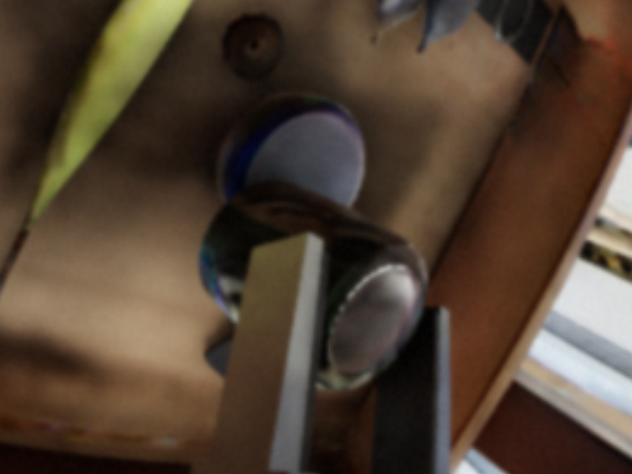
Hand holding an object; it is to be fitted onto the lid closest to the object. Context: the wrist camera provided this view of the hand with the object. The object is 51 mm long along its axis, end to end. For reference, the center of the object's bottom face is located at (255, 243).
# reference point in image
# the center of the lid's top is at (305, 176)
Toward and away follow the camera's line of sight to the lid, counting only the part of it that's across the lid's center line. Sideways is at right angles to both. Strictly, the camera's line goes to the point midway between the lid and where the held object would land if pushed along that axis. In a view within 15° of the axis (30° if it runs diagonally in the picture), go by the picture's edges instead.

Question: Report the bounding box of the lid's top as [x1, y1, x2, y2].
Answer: [236, 102, 366, 246]
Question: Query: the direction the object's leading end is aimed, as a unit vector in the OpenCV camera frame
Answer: [-0.62, -0.15, 0.77]
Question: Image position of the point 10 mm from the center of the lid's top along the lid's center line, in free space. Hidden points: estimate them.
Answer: (324, 188)
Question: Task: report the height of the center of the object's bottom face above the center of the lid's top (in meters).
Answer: 0.0044 m
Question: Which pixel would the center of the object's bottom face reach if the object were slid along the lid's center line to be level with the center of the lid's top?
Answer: (248, 236)
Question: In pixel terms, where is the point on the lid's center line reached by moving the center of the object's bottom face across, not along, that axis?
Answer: (313, 181)
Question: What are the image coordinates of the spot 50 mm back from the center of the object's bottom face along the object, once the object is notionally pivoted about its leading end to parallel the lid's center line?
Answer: (364, 337)
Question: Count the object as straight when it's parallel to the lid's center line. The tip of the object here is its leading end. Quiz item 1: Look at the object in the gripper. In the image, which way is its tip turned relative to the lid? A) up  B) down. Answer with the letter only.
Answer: B
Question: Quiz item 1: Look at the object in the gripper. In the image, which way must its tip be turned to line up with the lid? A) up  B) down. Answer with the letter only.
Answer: A
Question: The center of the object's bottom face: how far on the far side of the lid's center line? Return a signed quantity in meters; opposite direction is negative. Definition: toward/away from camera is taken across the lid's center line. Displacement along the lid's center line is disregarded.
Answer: -0.0035
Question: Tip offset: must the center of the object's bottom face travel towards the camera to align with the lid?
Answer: No
